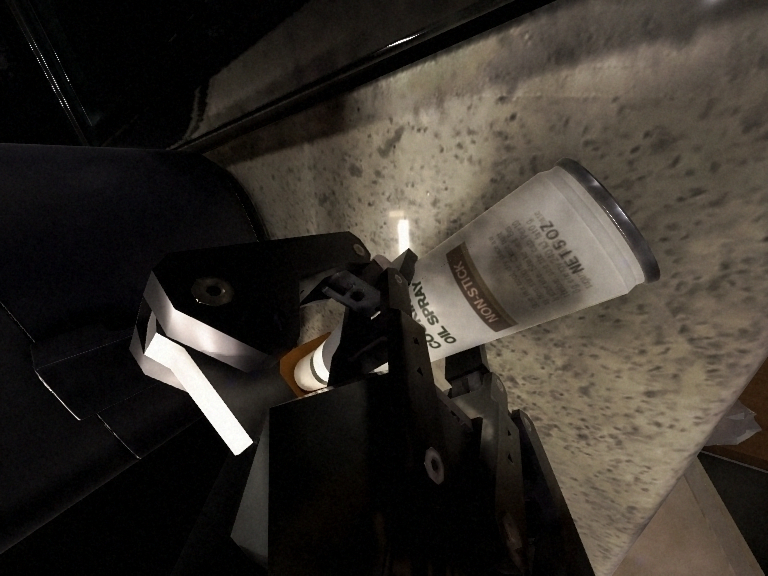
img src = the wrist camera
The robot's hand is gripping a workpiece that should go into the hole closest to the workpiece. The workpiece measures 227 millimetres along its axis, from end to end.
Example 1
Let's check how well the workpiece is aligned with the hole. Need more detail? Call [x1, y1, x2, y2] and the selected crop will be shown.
[250, 330, 350, 430]
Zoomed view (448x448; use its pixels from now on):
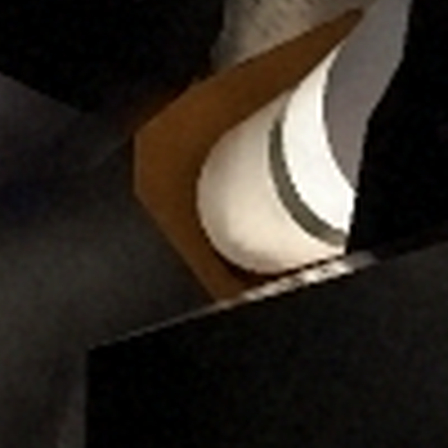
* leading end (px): (263, 196)
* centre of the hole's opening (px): (285, 199)
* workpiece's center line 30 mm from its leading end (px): (335, 158)
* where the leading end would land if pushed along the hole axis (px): (259, 198)

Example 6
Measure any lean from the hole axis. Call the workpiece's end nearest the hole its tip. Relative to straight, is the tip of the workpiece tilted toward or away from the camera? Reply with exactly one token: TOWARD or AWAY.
TOWARD

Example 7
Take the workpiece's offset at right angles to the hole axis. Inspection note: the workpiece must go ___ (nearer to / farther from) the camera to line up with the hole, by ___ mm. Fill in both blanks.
Farther from, 5 mm

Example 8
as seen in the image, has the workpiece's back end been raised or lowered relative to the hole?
it's been raised.

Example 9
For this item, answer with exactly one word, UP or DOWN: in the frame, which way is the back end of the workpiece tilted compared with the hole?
UP
